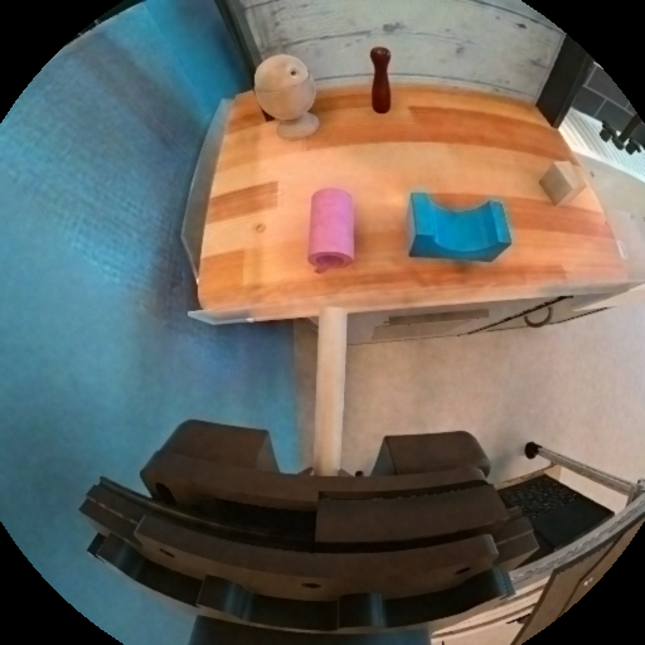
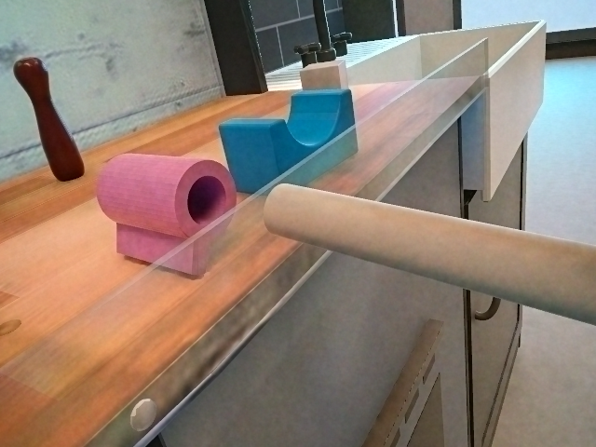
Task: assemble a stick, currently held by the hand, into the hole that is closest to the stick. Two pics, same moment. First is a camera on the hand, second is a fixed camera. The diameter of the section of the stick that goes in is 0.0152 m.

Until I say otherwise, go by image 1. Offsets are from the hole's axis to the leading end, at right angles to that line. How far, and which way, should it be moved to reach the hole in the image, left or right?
2.6 mm left
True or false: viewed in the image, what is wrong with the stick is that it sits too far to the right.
True
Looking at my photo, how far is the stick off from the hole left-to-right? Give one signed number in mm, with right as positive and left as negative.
+2.6 mm
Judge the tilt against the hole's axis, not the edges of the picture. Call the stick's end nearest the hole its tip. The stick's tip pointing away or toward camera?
toward
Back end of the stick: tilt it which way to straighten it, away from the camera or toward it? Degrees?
Toward the camera, 4°
